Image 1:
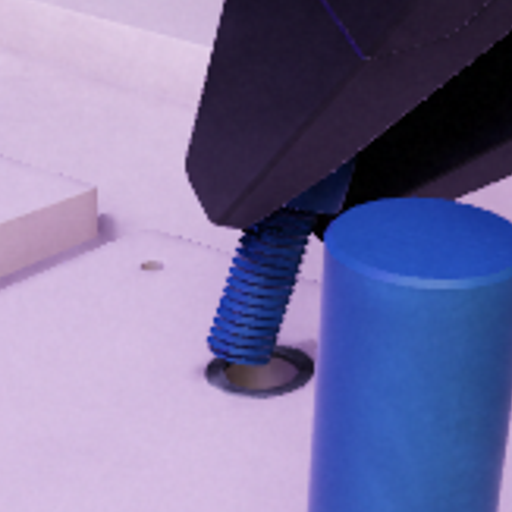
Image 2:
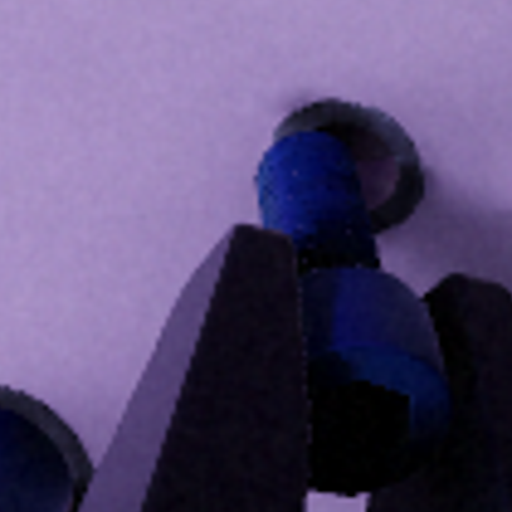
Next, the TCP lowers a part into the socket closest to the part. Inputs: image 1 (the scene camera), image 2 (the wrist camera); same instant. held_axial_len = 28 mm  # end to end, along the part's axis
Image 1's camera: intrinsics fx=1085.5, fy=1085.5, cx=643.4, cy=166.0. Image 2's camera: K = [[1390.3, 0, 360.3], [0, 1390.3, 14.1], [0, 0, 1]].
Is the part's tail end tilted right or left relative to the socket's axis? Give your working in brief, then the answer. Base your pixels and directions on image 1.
Leading end at [238, 352]
10 mm back along its center line: [262, 276]
If it were straight, that would be at [240, 279]
The difference has a component of 21.9 px right
At about 8.81 px/mm, that's 21.9 / 8.81 = 2.5 mm
Its tail end leans asin(2.5 / 10) = 14° that way, so its leading end points left
Answer: right
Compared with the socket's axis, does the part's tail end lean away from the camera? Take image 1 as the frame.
yes
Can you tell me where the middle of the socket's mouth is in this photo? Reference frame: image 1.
[261, 369]
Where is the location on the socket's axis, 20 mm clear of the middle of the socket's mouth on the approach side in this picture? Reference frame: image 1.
[268, 224]
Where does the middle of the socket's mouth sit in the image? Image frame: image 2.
[344, 171]
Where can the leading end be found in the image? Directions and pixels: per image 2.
[305, 169]
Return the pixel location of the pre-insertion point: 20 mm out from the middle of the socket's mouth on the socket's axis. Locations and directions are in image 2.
[297, 306]
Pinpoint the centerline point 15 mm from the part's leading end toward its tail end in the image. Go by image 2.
[328, 289]
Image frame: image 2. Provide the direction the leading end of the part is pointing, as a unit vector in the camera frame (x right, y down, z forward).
[-0.15, -0.46, 0.88]
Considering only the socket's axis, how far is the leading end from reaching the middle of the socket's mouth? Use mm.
3.3 mm
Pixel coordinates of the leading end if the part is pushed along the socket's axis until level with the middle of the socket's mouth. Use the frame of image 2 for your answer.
[312, 151]
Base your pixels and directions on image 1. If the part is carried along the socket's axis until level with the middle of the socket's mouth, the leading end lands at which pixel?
[237, 375]
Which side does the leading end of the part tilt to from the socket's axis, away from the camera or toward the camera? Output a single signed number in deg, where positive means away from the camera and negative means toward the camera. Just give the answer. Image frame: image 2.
-1
